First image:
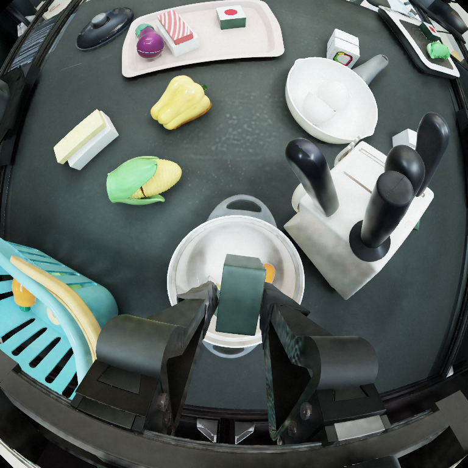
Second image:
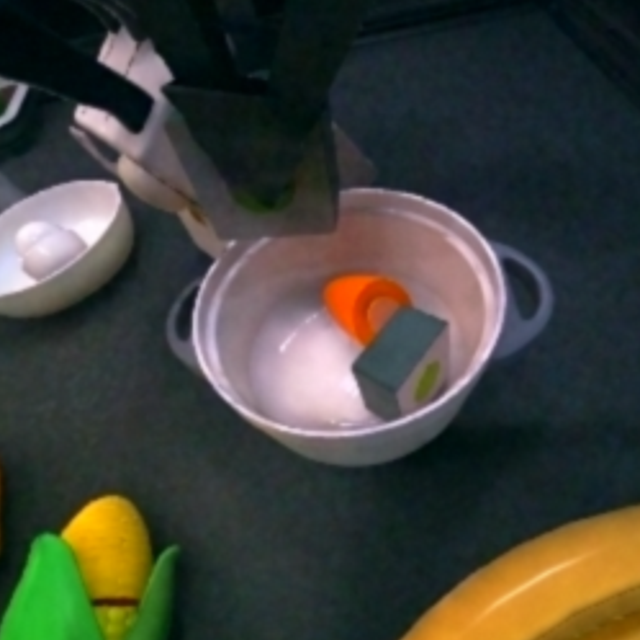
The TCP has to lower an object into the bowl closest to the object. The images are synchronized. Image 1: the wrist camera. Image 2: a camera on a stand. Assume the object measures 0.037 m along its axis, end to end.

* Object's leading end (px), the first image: (238, 282)
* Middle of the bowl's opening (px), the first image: (236, 286)
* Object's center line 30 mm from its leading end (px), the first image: (239, 298)
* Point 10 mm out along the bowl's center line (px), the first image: (236, 290)
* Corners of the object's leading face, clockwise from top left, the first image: (226, 253), (258, 257), (250, 310), (219, 306)
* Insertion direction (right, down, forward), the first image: [0.00, -0.03, 1.00]
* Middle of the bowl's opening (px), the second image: (338, 285)
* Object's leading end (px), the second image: (281, 214)
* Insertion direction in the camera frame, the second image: [0.19, 0.60, 0.78]
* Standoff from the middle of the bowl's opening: 35.4 mm
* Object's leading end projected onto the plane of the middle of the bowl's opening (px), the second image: (305, 287)
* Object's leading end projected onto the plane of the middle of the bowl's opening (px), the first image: (237, 271)

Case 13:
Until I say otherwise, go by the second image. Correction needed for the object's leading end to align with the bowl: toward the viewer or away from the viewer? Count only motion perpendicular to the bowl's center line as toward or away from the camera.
Toward

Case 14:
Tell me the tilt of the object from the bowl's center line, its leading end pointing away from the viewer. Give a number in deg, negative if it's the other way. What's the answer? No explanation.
1

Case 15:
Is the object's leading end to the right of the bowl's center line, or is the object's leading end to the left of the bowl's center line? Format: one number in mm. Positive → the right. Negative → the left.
-12.3
